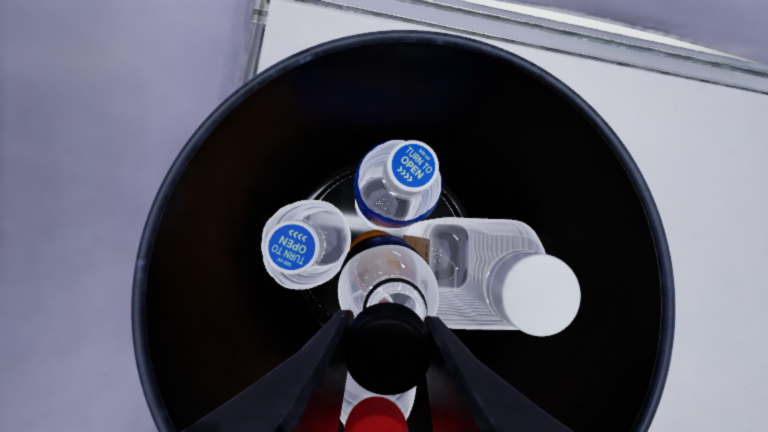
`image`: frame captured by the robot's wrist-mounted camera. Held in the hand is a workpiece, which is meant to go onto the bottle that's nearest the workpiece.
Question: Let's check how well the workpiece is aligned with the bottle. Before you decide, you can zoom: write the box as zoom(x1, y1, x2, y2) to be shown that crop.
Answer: zoom(330, 250, 490, 410)
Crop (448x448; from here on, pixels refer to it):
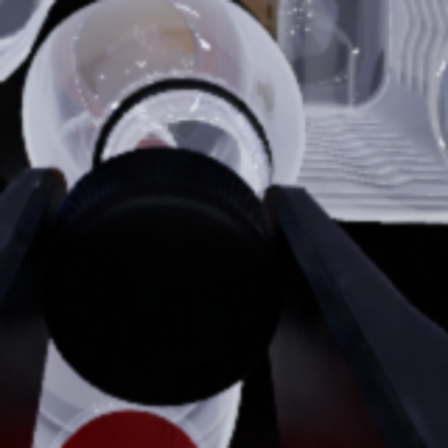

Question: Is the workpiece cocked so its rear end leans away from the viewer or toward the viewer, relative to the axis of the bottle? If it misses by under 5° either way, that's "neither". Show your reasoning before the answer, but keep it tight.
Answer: Leading end at (161, 249)
10 mm back along its center line: (161, 296)
If it were straight, that would be at (167, 280)
The difference has a component of 15.2 px away from the viewer
At about 8.24 px/mm, that's 15.2 / 8.24 = 1.8 mm
Its rear end leans asin(1.8 / 10) = 10° that way, so its leading end points toward the viewer
Answer: away

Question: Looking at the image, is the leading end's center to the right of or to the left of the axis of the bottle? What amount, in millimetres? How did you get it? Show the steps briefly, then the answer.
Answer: Leading end at (161, 249), bottle at (189, 191)
Gap along the axis ≈ 16.4 mm
Pushed straight on, it lands at (154, 210)
Its miss has a component of 38.8 px to the left
Scale that way ≈ 6.47 px/mm
Offset = 38.8 / 6.47 = 6.0 mm
Answer: 6.0 mm left

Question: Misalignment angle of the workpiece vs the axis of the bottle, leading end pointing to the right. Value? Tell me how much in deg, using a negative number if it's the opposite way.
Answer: 7

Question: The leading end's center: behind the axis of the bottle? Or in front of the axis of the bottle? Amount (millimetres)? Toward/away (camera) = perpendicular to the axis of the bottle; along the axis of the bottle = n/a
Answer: 1.4 mm behind
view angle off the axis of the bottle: 17°
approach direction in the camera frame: [-0.06, 0.05, 1.00]
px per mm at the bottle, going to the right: 6.5
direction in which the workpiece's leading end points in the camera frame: [0.02, -0.17, 0.99]
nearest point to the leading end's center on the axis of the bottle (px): (201, 227)
